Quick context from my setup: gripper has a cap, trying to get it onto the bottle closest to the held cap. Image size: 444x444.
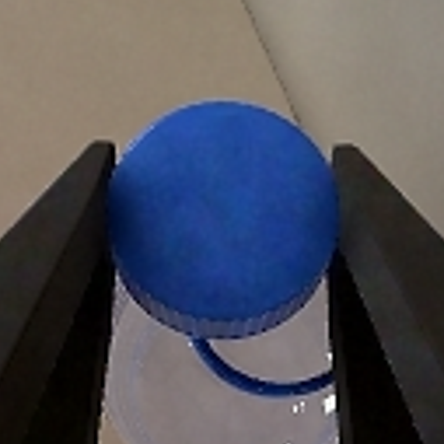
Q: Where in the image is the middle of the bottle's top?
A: (290, 284)
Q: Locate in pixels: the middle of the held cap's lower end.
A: (221, 232)
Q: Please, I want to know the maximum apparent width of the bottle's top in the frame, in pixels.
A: 185 px
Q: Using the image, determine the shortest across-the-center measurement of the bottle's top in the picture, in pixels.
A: 174 px
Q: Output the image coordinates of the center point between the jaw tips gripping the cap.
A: (222, 177)
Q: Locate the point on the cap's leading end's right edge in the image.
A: (332, 231)
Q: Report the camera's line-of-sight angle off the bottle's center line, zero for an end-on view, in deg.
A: 14°
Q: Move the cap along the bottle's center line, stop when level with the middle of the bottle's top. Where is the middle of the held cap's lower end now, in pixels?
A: (219, 244)
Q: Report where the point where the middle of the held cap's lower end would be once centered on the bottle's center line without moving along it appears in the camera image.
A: (295, 274)
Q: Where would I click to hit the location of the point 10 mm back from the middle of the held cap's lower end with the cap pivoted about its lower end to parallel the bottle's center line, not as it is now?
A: (224, 210)
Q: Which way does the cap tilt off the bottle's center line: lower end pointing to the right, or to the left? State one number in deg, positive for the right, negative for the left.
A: 1
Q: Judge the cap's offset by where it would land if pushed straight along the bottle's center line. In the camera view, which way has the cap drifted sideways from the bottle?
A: To the left
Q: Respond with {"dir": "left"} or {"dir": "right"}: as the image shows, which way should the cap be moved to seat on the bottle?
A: {"dir": "right"}
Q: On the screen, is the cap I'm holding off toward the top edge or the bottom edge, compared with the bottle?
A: top
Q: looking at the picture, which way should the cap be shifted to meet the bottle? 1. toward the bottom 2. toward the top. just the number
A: 1
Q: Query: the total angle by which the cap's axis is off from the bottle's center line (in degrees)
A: 1°
